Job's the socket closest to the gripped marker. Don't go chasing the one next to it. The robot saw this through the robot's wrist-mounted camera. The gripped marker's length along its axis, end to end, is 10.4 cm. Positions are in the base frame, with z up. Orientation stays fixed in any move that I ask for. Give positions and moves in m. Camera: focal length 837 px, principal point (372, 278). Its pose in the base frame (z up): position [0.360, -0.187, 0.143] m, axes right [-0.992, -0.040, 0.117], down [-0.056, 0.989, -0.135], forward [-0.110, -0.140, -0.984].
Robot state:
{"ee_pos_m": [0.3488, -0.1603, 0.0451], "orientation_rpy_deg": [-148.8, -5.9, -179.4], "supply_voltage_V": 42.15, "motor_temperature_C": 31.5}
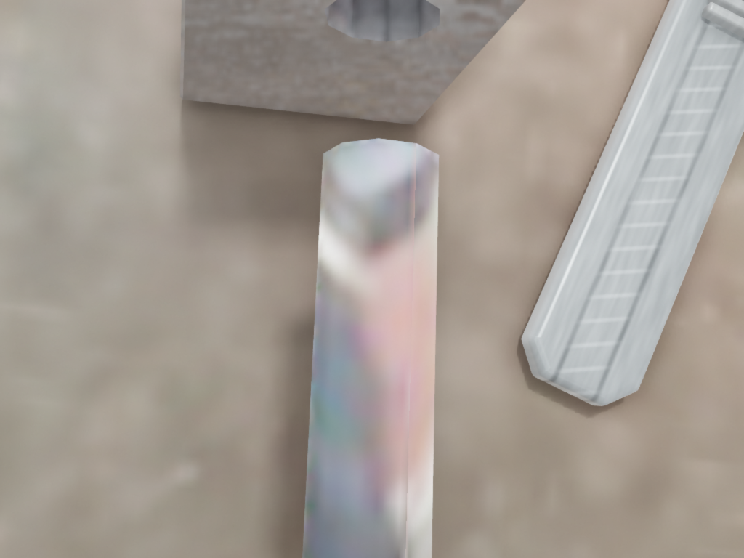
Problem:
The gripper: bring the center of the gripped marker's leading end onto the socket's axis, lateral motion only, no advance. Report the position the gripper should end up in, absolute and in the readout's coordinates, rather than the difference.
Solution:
[0.3489, -0.1603, 0.0417]
